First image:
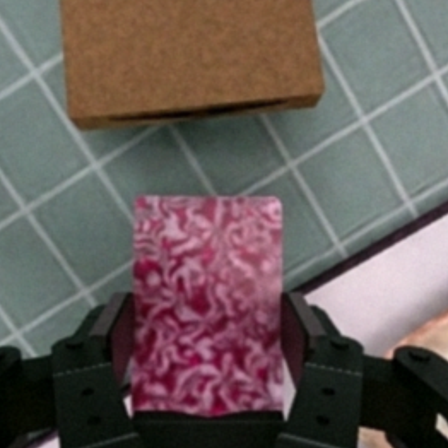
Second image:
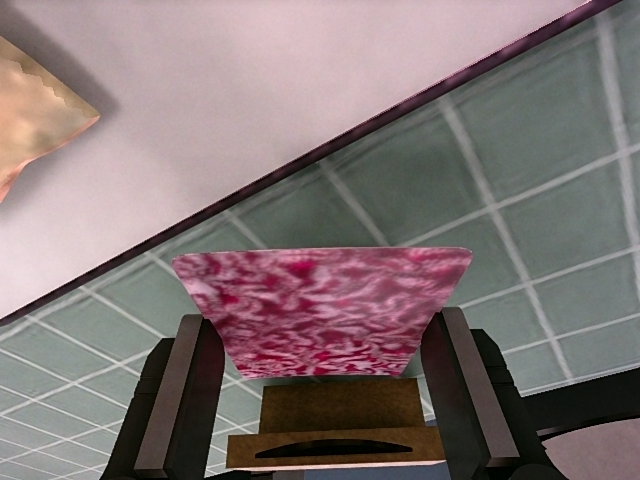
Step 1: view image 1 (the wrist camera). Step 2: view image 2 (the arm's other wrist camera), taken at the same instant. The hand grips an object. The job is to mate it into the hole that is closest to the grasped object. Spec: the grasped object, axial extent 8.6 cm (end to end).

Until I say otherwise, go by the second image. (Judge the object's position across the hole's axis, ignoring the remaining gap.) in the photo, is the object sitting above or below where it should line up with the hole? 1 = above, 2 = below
1
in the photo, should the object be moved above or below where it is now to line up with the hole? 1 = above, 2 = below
2
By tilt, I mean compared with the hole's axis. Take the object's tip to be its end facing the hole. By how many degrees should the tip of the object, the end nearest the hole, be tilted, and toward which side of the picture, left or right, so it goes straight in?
6.4° to the right
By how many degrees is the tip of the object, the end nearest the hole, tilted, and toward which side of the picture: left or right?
6.4° to the left
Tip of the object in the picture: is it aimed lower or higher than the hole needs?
lower
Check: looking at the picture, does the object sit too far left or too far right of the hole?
Too far left
